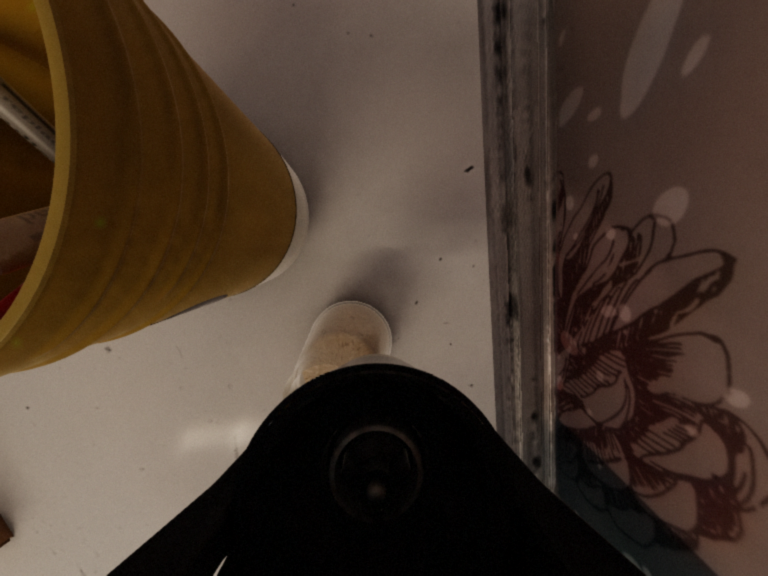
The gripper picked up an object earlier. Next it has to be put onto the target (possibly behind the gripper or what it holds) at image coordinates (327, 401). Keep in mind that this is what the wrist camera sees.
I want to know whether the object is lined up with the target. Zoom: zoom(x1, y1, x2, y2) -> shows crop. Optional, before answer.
zoom(220, 256, 540, 576)
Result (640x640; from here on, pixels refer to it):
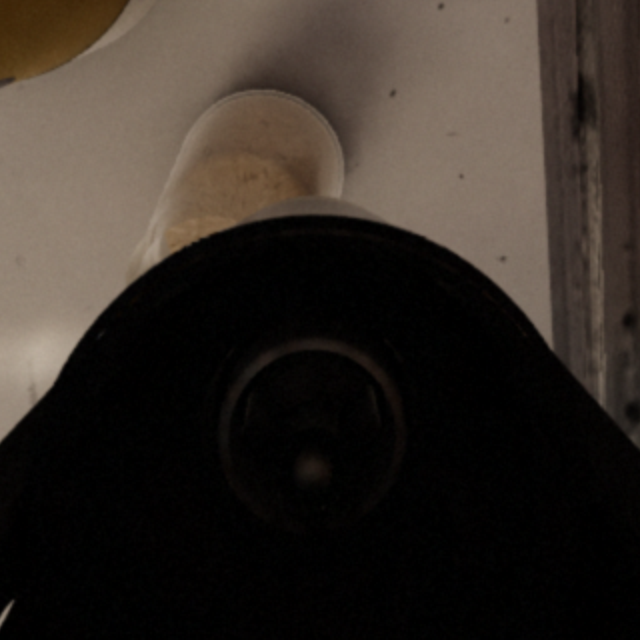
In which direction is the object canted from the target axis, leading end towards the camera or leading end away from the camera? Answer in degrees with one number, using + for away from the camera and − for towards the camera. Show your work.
If it were straight, the object would be seen about 33° from end-on
It's seen about 22° from end-on
Its back end leans 33 - 22 = 11° towards the camera, so its leading end points away from the camera
So: 11
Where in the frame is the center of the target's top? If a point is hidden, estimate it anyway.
x=214, y=291
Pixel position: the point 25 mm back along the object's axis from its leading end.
x=312, y=368
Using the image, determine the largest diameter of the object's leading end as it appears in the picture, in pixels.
226
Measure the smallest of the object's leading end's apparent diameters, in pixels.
218
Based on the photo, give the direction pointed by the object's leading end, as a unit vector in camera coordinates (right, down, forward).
[-0.03, 0.06, 1.00]
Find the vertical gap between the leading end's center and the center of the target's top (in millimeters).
5.2
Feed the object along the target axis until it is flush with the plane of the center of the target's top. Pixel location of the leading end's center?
x=313, y=292
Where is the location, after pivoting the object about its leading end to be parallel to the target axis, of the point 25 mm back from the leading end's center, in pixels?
x=307, y=396
